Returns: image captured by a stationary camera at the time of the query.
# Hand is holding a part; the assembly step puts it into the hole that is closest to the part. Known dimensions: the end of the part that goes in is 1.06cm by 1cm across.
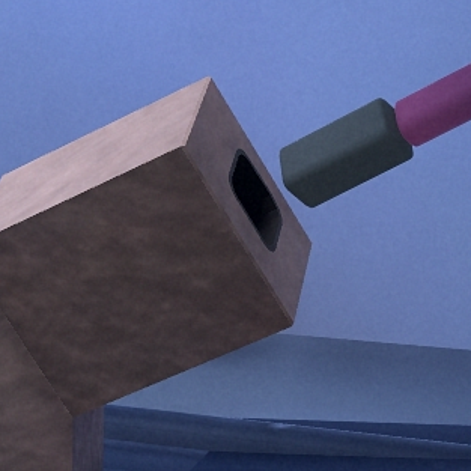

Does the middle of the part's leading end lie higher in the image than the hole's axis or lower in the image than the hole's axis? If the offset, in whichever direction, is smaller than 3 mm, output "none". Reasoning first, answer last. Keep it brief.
Leading end at (294, 179), hole at (256, 199)
Gap along the axis ≈ 8.1 mm
Pushed straight in, it lands at (256, 197)
Its miss has a component of 2.1 px toward the top of the picture
Scale that way ≈ 5.38 px/mm
Offset = 2.1 / 5.38 = 0.4 mm
Final answer: none

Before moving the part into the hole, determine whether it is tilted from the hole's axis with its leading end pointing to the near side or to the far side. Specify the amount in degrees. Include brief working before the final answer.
If it were straight, the part would be seen about 72° from end-on
It's seen about 68° from end-on
Its rear end leans 72 - 68 = 4° to the near side, so its leading end points to the far side
Final answer: 4° to the far side

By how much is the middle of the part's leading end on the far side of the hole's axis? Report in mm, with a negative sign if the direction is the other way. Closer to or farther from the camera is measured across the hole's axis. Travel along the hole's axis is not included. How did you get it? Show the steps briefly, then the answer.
Leading end at (294, 179), hole at (256, 199)
Gap along the axis ≈ 8.1 mm
Pushed straight in, it lands at (256, 197)
Its miss has a component of 0.8 px to the far side
Scale that way ≈ 1.73 px/mm
Offset = 0.8 / 1.73 = 0.5 mm
Final answer: 0.5

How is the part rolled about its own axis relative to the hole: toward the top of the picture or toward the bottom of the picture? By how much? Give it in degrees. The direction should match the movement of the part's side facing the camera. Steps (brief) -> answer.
Across its leading end, its midline runs from (291, 159) to (297, 201)
Matched to the hole, that would run from (298, 167) to (289, 192)
So it's rolled about 27° toward the bottom of the picture
Final answer: 27° down

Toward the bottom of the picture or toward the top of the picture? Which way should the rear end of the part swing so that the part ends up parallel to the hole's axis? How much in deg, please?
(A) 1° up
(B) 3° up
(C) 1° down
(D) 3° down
D

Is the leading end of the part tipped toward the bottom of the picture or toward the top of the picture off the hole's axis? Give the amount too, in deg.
3° down

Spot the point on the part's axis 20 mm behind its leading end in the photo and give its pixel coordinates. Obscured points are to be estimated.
(385, 132)

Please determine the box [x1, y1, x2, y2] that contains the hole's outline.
[229, 147, 281, 252]

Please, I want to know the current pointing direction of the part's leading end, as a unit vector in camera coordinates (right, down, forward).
[-0.76, 0.44, 0.47]
